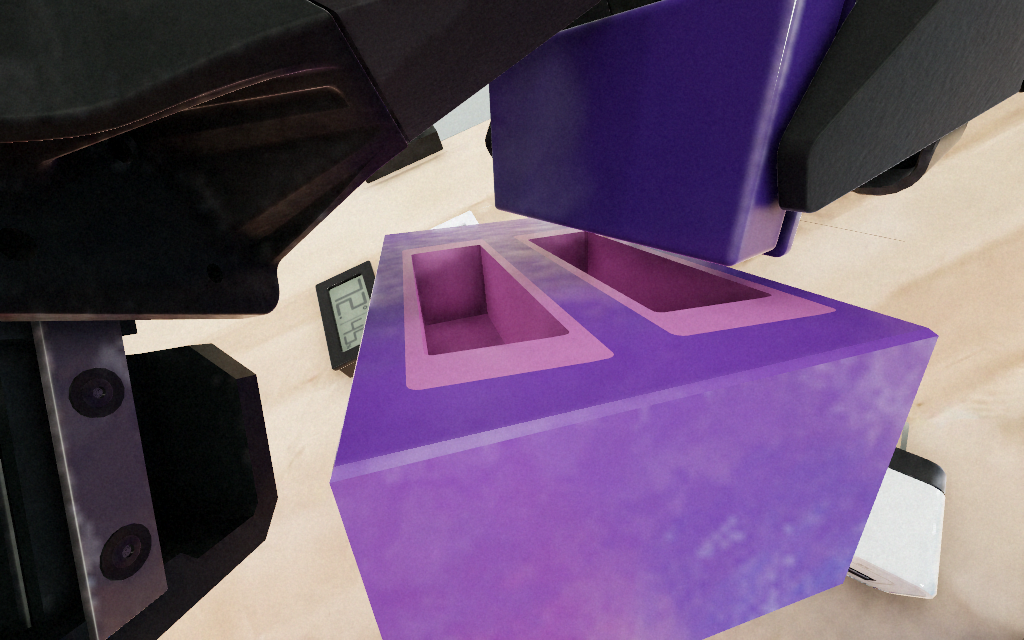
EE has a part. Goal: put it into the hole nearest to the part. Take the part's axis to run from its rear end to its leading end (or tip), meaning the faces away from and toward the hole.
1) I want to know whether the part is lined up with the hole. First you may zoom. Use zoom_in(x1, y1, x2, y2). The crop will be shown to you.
zoom_in(410, 0, 900, 490)
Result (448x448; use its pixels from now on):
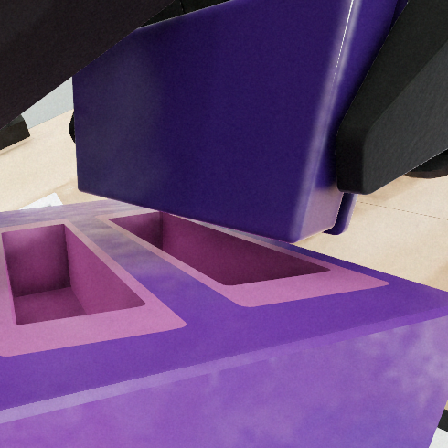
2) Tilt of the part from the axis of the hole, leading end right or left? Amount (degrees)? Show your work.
Leading end at (179, 210)
30 mm back along its center line: (192, 34)
If it were straight, that would be at (182, 38)
The difference has a component of 10.3 px right
At about 6.03 px/mm, that's 10.3 / 6.03 = 1.7 mm
Its rear end leans asin(1.7 / 30) = 3° that way, so its leading end points left
Final answer: 3 degrees left
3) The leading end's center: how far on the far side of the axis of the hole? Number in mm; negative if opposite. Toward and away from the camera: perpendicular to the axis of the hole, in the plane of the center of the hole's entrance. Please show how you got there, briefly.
Leading end at (179, 210), hole at (183, 235)
Gap along the axis ≈ 6.2 mm
Pushed straight in, it lands at (178, 239)
Its miss has a component of 3.4 px towards the camera
Scale that way ≈ 1.16 px/mm
Offset = 3.4 / 1.16 = 2.9 mm
Final answer: -2.9
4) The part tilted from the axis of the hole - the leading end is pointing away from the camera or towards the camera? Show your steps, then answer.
Leading end at (179, 210)
30 mm back along its center line: (192, 34)
If it were straight, that would be at (182, 38)
The difference has a component of 2.4 px towards the camera
At about 1.47 px/mm, that's 2.4 / 1.47 = 1.6 mm
Its rear end leans asin(1.6 / 30) = 3° that way, so its leading end points away from the camera
Final answer: away
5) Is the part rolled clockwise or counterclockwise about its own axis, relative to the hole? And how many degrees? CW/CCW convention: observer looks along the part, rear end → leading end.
20 degrees counterclockwise
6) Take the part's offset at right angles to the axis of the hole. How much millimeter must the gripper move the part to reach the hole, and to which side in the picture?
1.0 mm to the right
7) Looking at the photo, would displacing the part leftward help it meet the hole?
No
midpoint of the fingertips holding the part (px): (165, 148)
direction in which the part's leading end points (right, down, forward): [0.03, 0.89, 0.45]
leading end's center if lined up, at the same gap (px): (183, 207)
